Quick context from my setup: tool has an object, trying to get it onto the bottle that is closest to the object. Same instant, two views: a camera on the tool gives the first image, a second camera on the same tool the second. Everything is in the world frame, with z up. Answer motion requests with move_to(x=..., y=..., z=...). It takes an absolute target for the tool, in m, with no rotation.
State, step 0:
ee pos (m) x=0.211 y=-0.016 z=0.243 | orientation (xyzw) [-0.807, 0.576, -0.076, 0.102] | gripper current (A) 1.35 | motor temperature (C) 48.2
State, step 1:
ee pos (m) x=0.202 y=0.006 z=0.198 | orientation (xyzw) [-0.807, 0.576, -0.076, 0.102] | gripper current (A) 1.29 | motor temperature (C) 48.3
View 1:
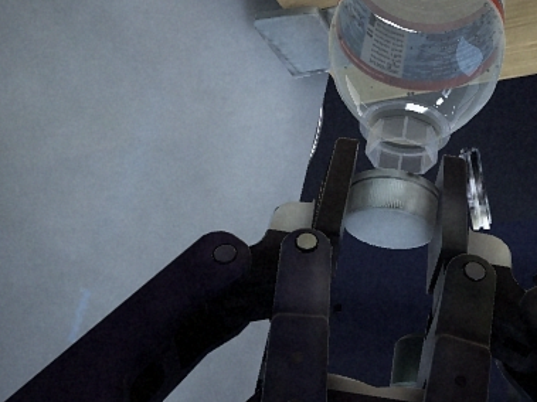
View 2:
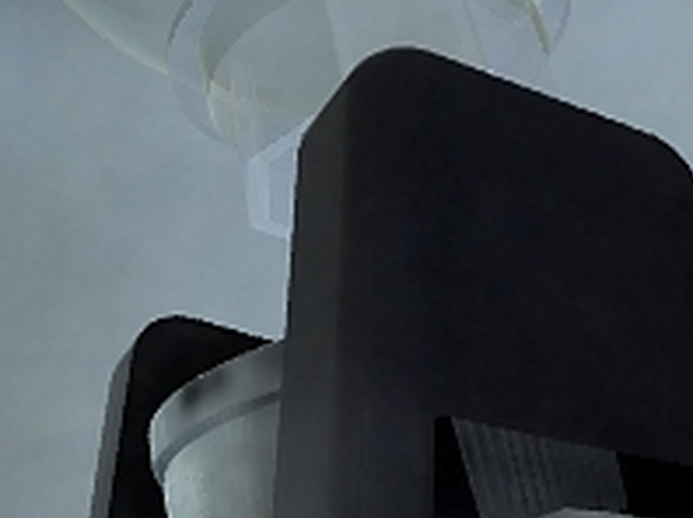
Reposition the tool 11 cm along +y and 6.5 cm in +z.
move_to(x=0.202, y=0.116, z=0.263)

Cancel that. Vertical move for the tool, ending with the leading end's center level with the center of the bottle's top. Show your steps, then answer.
Now at x=0.202 y=0.006 z=0.198
Move by x=0.000 y=0.000 z=-0.016
x: 0.202 + 0.000 = 0.202
y: 0.006 + 0.000 = 0.006
z: 0.198 - 0.016 = 0.182
Answer: move_to(x=0.202, y=0.006, z=0.182)
